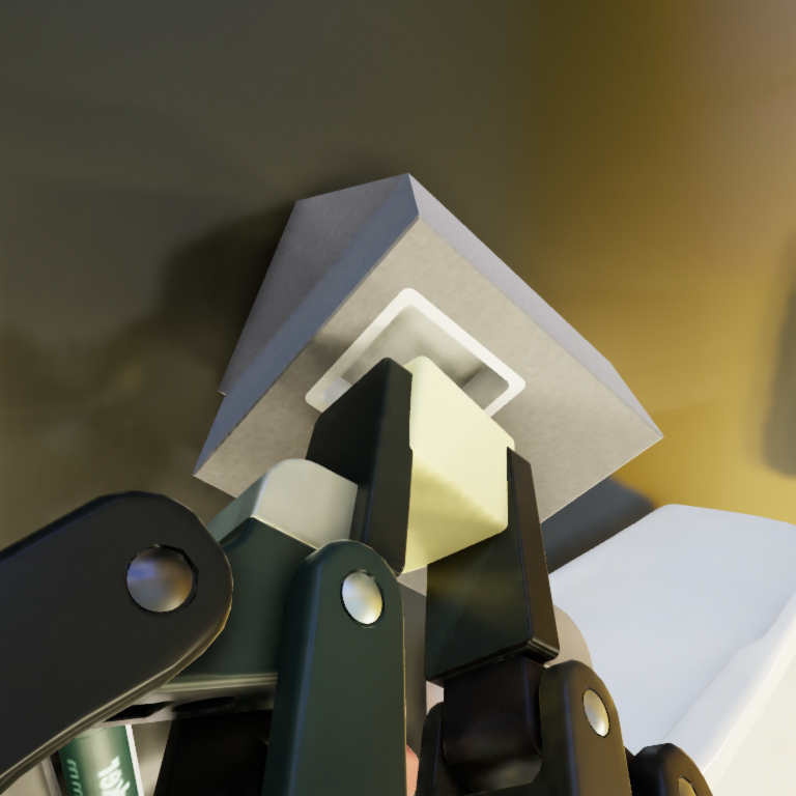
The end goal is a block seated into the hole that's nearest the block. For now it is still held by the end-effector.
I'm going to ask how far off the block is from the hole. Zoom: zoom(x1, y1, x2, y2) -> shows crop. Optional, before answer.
zoom(260, 270, 560, 570)
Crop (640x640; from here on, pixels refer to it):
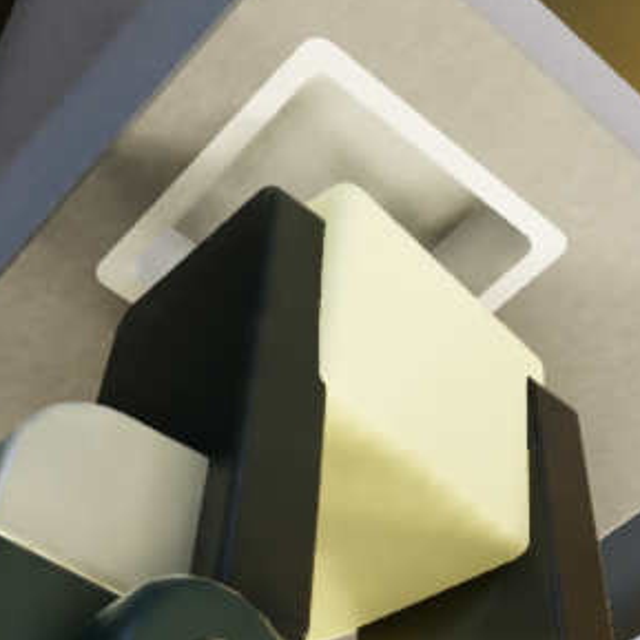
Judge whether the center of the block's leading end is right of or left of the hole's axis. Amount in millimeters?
0.4 mm left
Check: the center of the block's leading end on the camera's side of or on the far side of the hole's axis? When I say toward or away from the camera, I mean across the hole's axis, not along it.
far side
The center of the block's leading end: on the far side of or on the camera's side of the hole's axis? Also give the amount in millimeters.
2.9 mm to the far side
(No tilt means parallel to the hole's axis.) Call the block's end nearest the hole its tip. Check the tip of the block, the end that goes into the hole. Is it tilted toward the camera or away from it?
Toward the camera
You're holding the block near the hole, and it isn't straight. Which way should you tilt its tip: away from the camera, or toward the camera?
away
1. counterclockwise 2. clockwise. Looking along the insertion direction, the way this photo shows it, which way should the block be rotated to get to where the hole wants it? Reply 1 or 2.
1
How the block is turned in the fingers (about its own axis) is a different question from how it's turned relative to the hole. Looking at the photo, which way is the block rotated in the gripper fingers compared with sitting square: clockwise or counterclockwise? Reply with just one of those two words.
clockwise
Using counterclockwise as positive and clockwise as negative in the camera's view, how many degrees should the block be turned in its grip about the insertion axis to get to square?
+7°
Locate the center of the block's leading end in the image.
[336, 333]
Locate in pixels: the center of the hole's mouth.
[331, 259]
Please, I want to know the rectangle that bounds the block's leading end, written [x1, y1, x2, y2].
[127, 169, 549, 458]
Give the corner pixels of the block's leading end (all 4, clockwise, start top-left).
[127, 306], [349, 169], [549, 361], [326, 458]
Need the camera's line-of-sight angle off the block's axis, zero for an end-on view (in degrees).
48
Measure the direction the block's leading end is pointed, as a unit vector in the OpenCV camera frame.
[0.13, -0.70, 0.70]
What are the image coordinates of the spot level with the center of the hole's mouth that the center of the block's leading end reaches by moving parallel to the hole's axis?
[330, 283]
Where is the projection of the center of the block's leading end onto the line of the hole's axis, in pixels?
[337, 308]
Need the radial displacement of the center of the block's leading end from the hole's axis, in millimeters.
2.9
